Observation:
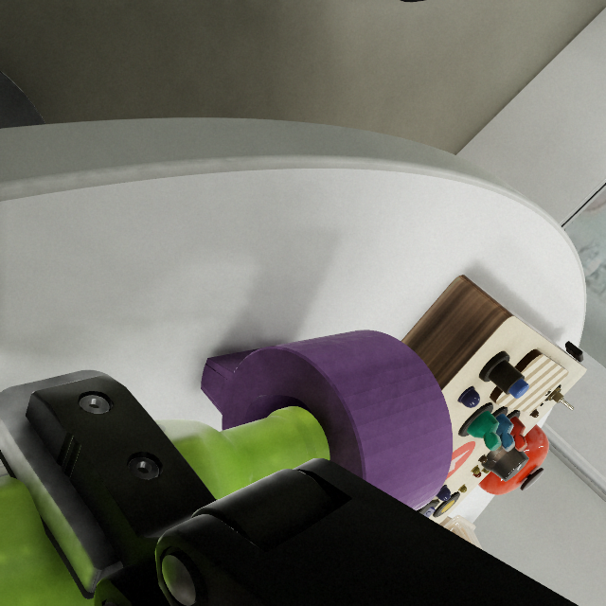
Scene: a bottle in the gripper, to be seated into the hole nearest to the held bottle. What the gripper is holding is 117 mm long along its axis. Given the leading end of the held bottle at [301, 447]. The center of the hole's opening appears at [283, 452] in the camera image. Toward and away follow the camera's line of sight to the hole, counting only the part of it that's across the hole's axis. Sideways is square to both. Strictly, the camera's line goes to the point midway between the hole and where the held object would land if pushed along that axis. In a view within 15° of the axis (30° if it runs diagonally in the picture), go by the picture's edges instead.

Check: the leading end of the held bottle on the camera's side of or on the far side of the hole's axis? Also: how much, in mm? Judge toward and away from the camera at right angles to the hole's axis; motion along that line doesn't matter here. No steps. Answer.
camera's side, 10 mm

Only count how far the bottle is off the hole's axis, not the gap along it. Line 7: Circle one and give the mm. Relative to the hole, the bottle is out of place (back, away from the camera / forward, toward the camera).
Forward, toward the camera, 10 mm
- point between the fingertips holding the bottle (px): [29, 467]
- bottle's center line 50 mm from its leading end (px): [115, 508]
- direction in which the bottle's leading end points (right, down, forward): [0.73, -0.08, 0.68]
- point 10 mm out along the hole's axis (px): [254, 462]
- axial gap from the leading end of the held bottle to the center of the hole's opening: 2 mm
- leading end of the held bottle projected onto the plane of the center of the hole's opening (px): [306, 445]
